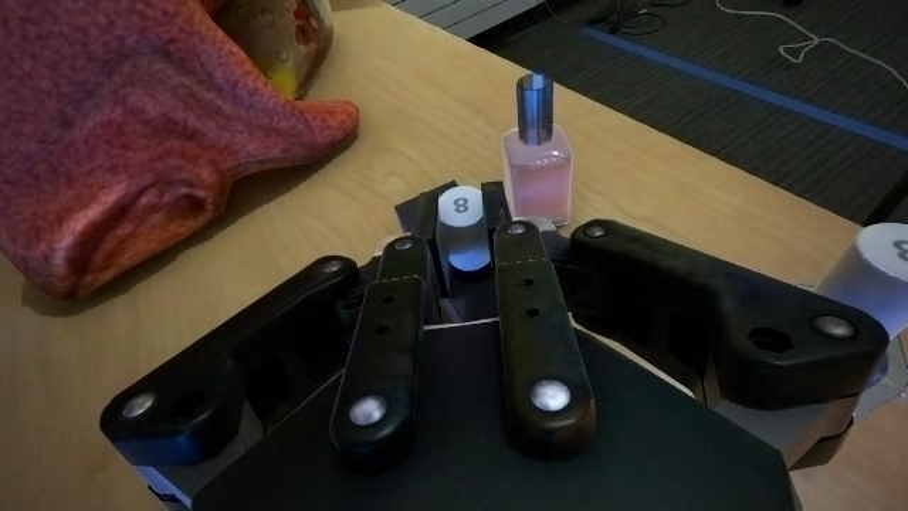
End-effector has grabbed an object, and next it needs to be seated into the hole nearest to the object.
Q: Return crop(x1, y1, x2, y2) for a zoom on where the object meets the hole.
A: crop(390, 150, 560, 320)
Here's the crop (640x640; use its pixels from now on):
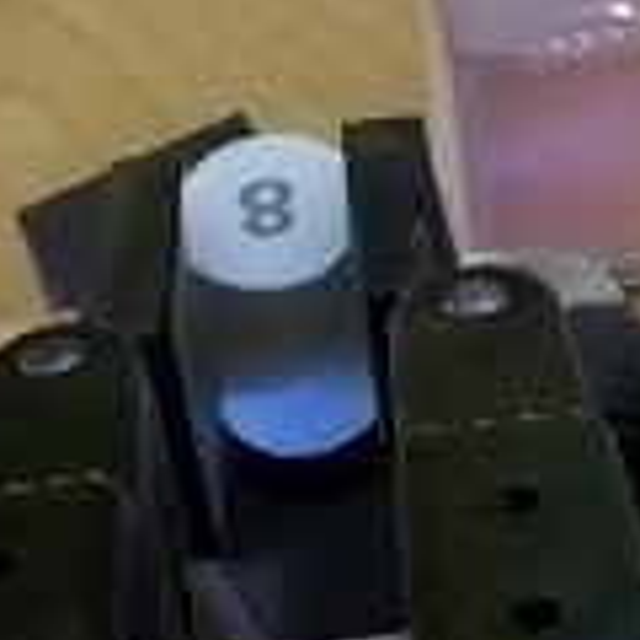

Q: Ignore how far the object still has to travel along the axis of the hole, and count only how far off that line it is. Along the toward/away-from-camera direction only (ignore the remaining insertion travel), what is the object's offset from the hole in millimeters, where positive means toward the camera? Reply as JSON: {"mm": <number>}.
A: {"mm": -3}

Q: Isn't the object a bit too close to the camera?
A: No

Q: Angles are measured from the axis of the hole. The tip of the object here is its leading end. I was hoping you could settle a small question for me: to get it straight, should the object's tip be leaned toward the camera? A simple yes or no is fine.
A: Yes
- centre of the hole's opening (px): (315, 426)
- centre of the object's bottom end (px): (301, 379)
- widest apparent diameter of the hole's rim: 190 px
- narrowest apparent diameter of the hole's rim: 146 px
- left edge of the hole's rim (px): (221, 445)
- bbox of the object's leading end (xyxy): [214, 304, 390, 457]
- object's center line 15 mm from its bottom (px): (284, 292)
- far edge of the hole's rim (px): (300, 357)
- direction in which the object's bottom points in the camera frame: [0.14, 0.52, 0.84]
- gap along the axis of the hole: 4 mm
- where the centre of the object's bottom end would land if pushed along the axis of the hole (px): (306, 401)
